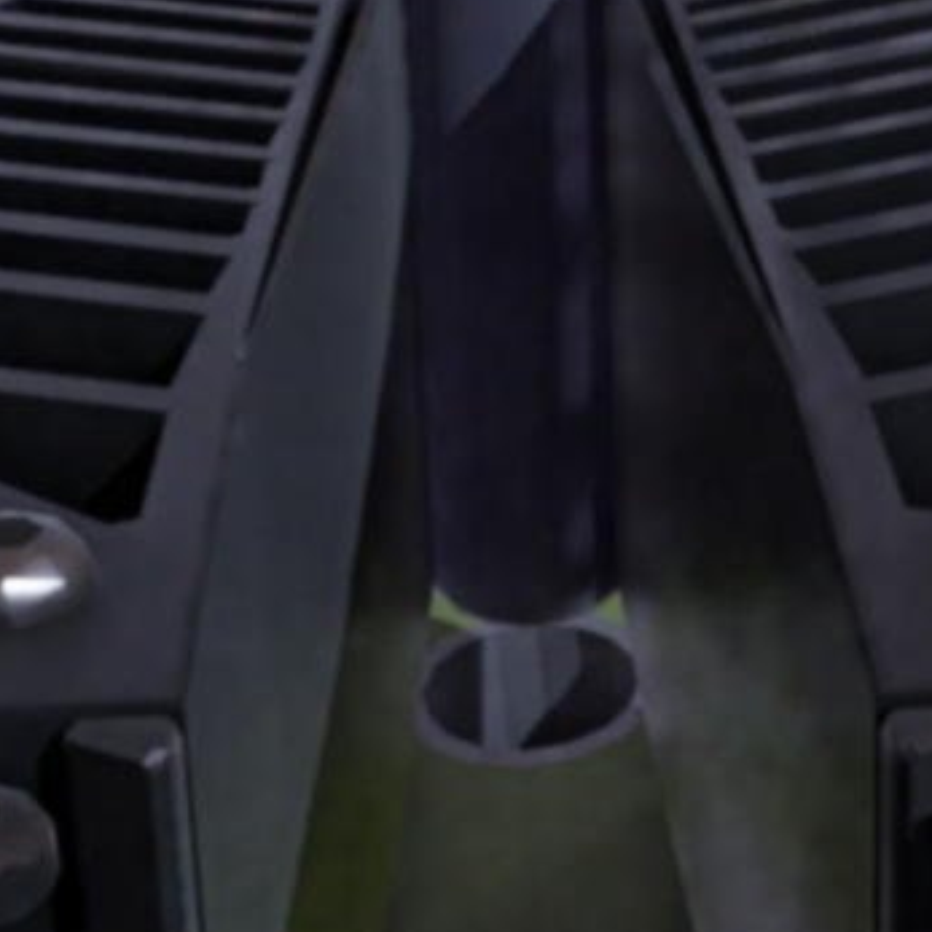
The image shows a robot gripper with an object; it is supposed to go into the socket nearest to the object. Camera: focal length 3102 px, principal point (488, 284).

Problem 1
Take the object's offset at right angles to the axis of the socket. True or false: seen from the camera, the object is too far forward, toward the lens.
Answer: True
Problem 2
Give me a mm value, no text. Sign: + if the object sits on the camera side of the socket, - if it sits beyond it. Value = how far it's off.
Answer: 4
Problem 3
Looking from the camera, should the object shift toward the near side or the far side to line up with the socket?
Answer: Far side
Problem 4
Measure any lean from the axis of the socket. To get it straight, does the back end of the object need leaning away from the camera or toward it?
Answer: Toward the camera
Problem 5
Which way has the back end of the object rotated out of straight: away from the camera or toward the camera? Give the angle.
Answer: Away from the camera, 3°
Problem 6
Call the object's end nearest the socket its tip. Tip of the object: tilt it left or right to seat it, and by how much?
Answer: Right by 5°
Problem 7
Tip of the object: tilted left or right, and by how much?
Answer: Left by 5°
